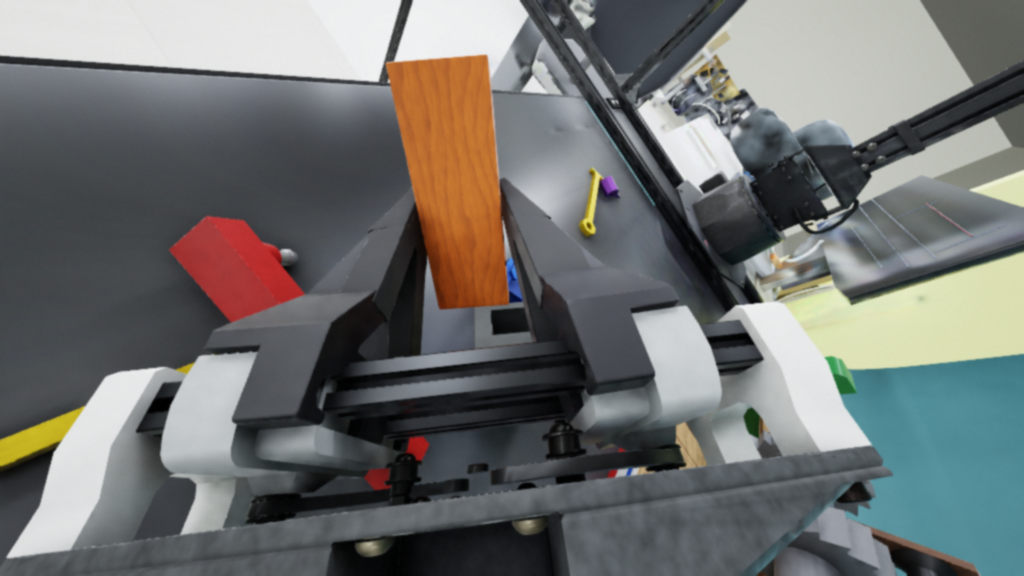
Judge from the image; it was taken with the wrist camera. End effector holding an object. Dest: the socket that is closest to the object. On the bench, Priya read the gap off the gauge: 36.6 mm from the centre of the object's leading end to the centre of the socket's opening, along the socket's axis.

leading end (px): (475, 302)
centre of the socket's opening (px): (521, 319)
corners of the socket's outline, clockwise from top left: (490, 310), (548, 305), (553, 329), (491, 335)
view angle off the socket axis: 37°
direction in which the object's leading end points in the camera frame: [0.07, 0.90, 0.42]
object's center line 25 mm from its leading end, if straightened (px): (467, 259)
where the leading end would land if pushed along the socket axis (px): (483, 347)

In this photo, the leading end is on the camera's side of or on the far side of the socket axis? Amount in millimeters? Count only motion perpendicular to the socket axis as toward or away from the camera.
16 mm to the camera's side

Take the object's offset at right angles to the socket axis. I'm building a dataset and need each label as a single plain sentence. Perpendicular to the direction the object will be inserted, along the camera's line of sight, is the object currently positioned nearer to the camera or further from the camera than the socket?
It is positioned nearer to the camera.

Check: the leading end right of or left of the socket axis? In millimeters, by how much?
22 mm left

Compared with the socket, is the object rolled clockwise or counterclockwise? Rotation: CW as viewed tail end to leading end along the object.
clockwise

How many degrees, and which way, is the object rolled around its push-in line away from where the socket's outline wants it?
3° clockwise.

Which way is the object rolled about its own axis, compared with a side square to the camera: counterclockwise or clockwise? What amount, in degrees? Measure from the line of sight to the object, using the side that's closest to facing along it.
9° clockwise

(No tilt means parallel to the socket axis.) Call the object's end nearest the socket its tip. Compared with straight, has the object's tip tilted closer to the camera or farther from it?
Closer to the camera.

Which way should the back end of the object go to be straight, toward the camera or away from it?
Toward the camera, by 21°.
